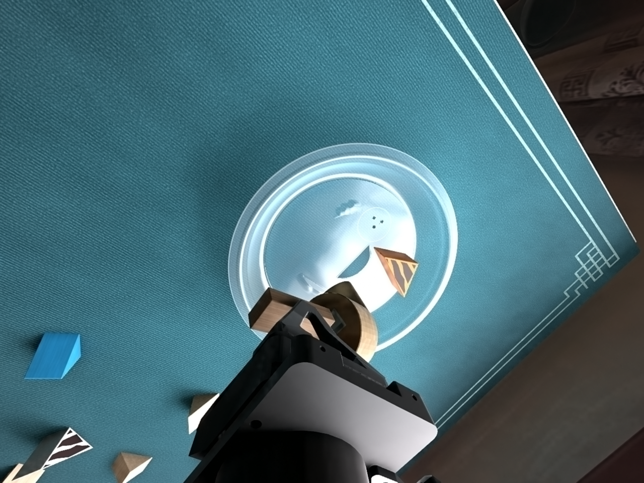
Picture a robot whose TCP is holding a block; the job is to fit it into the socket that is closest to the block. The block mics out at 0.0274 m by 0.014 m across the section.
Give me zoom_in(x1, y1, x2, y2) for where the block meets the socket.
zoom_in(250, 250, 380, 380)
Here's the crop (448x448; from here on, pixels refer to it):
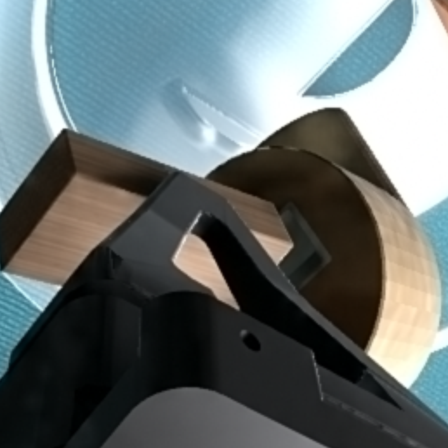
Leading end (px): [249, 264]
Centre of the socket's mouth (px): [262, 275]
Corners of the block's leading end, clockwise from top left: [273, 202], [295, 245], [224, 328], [206, 281]
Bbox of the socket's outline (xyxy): [203, 208, 325, 344]
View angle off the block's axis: 50 degrees
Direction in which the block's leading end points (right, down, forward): [0.73, 0.40, 0.54]
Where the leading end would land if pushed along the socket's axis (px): [263, 268]

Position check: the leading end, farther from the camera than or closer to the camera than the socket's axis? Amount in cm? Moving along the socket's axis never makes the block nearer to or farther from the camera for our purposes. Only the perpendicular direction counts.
Farther, 0.02 cm

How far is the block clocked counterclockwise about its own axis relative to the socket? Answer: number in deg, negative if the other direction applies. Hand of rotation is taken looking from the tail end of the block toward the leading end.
-1

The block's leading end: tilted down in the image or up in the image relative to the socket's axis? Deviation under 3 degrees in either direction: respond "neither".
neither

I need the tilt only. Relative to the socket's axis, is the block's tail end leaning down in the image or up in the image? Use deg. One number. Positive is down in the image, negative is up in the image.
-1

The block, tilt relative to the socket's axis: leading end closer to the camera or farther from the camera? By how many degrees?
Closer, 19 degrees

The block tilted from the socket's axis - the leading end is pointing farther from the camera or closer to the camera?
Closer

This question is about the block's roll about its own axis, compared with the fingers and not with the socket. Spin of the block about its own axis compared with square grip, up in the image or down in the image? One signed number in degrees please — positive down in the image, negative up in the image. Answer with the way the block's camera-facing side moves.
0

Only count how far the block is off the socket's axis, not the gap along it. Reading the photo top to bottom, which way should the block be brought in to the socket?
Toward the bottom
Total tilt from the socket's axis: 19 degrees
